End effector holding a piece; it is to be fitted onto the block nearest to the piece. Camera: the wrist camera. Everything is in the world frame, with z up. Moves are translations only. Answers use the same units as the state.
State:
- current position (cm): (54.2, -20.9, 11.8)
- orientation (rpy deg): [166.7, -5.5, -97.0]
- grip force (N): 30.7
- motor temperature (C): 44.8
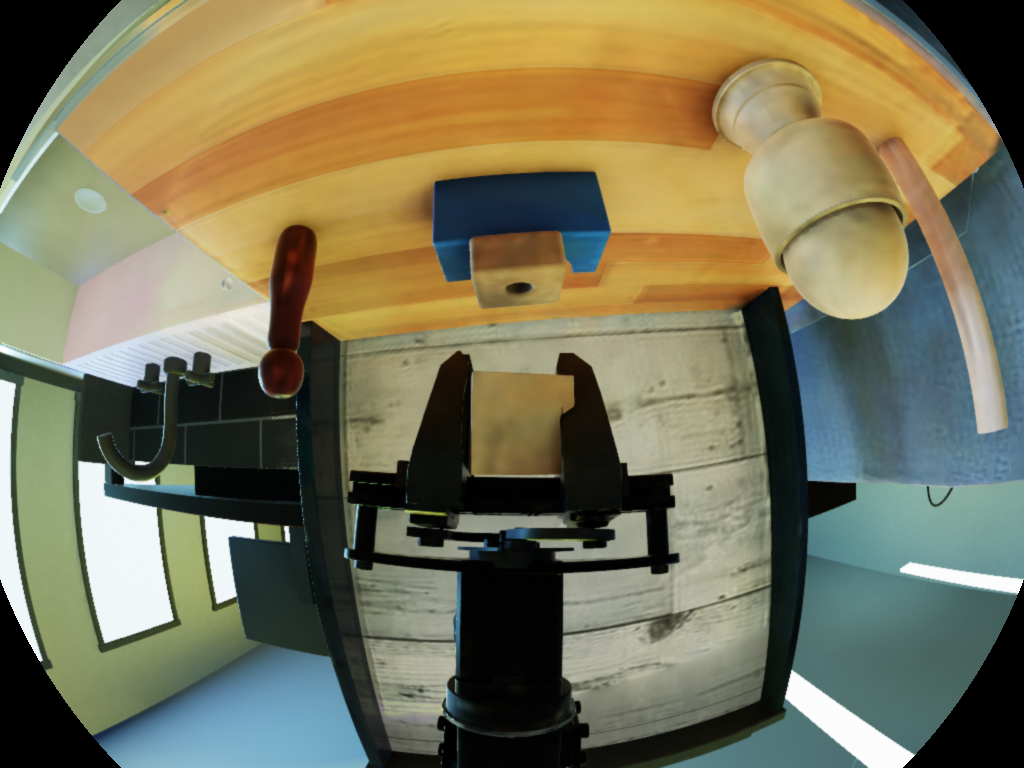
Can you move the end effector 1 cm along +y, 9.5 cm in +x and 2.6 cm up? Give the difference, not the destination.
(9.5, 1.0, 2.6)
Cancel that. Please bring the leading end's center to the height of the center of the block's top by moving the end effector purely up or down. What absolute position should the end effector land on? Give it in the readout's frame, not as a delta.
(54.2, -20.9, 8.7)
